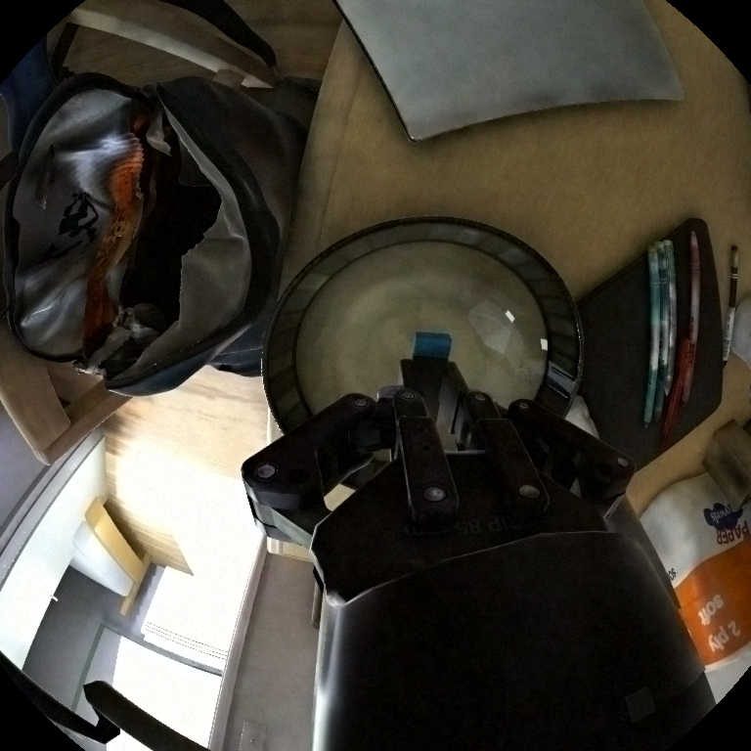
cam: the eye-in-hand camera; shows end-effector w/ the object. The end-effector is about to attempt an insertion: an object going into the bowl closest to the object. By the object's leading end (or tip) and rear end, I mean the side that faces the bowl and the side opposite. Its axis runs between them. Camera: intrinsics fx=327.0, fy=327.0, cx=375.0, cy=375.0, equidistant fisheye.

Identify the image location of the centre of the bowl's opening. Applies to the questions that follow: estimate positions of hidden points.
(429, 396)
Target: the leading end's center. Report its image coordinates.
(423, 391)
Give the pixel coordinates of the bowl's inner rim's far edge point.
(443, 496)
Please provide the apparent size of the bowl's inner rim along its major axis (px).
315 px
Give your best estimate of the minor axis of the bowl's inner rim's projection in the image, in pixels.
272 px
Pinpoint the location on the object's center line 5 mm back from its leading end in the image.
(424, 396)
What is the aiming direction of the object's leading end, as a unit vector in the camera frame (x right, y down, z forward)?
[0.03, -0.51, 0.86]
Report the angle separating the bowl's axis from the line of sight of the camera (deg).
35.5°
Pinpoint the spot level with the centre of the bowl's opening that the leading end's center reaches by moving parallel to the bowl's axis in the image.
(422, 384)
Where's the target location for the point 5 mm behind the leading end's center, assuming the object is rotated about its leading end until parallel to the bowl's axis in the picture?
(424, 396)
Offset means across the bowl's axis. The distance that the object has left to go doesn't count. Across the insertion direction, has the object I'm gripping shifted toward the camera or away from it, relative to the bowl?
It has shifted toward the camera.
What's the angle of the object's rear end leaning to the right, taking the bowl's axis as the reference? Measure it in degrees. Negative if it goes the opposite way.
0.8
